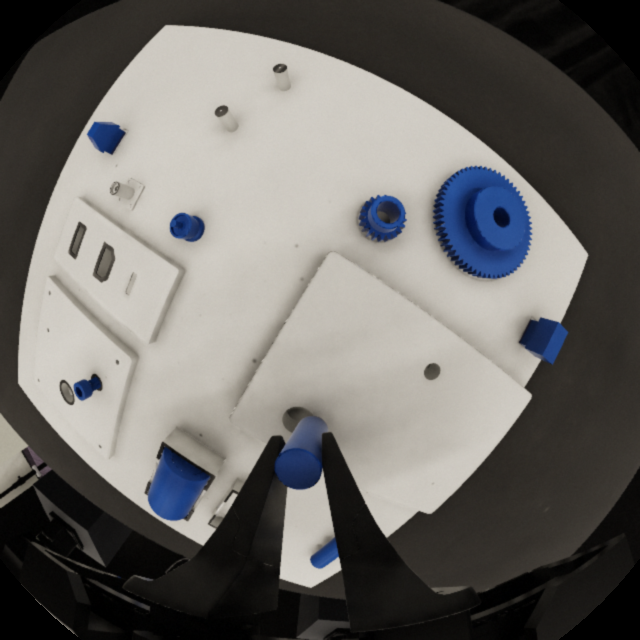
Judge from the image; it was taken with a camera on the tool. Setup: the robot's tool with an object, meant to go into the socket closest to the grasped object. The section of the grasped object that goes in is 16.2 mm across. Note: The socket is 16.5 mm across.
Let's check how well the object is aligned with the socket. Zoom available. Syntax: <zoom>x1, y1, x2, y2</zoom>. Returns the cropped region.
<zoom>230, 380, 380, 530</zoom>
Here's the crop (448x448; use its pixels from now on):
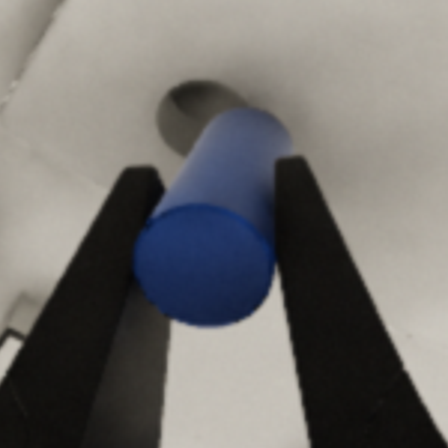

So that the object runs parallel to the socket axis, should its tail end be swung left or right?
right

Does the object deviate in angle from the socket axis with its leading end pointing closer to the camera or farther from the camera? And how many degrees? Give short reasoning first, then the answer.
If it were straight, the object would be seen about 32° from end-on
It's seen about 17° from end-on
Its tail end leans 32 - 17 = 15° closer to the camera, so its leading end points farther from the camera
Final answer: 15° farther

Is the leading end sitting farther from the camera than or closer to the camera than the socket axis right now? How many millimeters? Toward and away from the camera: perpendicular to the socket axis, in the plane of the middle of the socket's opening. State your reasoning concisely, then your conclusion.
Leading end at (246, 150), socket at (204, 122)
Gap along the axis ≈ 4.6 mm
Pushed straight in, it lands at (248, 137)
Its miss has a component of 7.2 px farther from the camera
Scale that way ≈ 4.8 px/mm
Offset = 7.2 / 4.8 = 1.5 mm
Final answer: 1.5 mm farther

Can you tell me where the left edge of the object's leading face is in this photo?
(200, 142)

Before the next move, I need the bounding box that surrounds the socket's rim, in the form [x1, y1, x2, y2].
[156, 80, 252, 162]

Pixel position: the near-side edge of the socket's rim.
(210, 81)

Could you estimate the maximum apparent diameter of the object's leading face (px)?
95

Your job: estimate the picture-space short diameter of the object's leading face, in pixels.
88

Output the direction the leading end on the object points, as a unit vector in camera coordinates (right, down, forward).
[0.08, 0.12, 0.99]
